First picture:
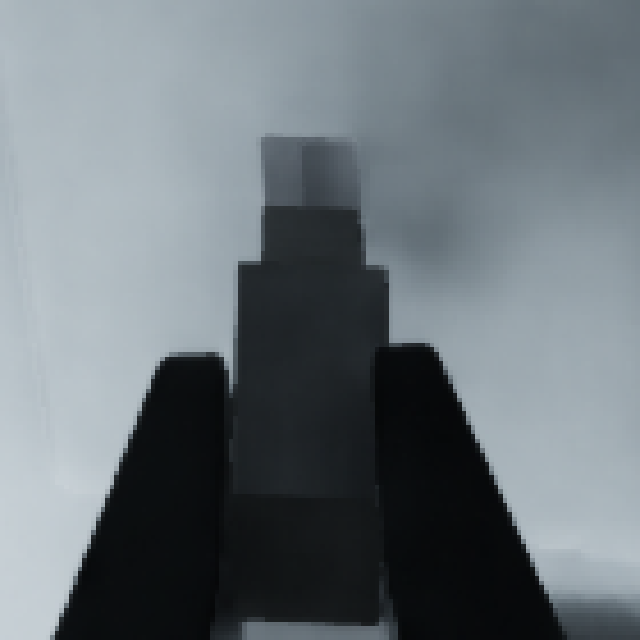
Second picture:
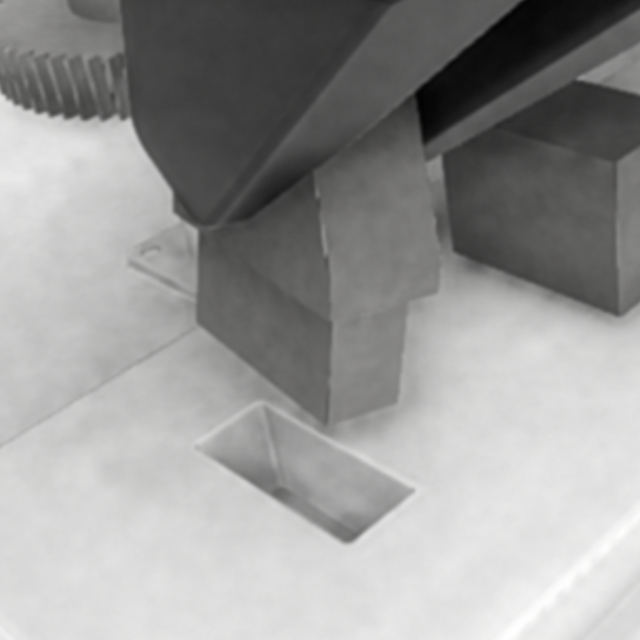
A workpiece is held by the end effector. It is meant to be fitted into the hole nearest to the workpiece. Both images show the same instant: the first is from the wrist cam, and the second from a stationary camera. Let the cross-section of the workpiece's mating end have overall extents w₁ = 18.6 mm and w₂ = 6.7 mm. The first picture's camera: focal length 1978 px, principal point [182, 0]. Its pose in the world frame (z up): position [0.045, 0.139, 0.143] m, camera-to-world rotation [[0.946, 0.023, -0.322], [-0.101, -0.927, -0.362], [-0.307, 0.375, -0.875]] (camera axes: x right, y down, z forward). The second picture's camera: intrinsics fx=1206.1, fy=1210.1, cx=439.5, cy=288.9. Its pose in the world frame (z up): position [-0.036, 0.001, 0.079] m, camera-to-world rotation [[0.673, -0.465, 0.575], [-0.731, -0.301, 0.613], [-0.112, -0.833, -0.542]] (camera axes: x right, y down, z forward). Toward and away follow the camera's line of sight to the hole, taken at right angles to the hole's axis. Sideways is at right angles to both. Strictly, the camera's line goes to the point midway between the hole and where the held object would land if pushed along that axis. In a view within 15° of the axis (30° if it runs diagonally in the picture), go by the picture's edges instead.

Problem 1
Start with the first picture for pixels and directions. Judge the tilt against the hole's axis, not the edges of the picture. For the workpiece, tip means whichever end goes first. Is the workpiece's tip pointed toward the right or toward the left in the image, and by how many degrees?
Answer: Toward the left, 15°
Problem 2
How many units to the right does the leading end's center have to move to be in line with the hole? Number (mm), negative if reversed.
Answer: -1.4
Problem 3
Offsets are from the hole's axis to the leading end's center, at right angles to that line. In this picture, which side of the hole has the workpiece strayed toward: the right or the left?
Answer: It has strayed toward the right.
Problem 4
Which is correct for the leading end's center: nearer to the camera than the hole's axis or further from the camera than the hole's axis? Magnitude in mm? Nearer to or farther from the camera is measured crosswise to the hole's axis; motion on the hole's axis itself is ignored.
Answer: 0.9 mm nearer
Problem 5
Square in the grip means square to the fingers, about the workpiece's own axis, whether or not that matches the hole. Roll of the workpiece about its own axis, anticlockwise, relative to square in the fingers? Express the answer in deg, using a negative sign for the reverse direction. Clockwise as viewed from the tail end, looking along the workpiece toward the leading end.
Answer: -6
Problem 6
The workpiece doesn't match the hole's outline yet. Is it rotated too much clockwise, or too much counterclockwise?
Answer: It's rotated too much clockwise.
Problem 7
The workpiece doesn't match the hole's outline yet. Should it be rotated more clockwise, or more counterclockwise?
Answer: It should be rotated more counterclockwise.
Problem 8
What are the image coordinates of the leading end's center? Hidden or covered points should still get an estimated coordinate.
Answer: [305, 317]
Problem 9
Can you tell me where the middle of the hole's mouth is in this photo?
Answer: [316, 252]
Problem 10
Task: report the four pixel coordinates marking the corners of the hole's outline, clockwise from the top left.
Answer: [258, 134], [357, 140], [372, 367], [278, 358]
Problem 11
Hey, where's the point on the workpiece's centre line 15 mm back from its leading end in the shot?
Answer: [305, 449]
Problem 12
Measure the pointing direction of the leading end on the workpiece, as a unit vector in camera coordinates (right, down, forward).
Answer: [0.05, -0.43, 0.90]
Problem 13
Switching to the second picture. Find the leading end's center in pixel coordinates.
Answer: [292, 360]
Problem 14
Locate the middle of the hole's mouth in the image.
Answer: [300, 465]
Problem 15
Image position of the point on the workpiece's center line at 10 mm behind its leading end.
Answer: [300, 244]
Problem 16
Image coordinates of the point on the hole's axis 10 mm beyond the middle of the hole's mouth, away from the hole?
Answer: [277, 368]
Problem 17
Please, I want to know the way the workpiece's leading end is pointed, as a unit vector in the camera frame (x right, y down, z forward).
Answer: [-0.11, 0.90, 0.42]
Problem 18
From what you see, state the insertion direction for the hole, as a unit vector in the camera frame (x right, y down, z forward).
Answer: [0.11, 0.83, 0.54]
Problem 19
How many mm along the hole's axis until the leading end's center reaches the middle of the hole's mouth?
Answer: 9.6 mm
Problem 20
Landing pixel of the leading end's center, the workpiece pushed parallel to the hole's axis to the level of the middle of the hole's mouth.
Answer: [313, 454]
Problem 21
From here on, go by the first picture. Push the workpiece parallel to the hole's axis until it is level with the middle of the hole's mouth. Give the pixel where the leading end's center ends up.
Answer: [337, 252]
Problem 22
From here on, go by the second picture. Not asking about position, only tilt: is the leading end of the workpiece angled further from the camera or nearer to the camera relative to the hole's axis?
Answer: Nearer
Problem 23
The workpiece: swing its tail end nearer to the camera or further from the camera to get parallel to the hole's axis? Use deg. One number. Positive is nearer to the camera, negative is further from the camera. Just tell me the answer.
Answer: 5
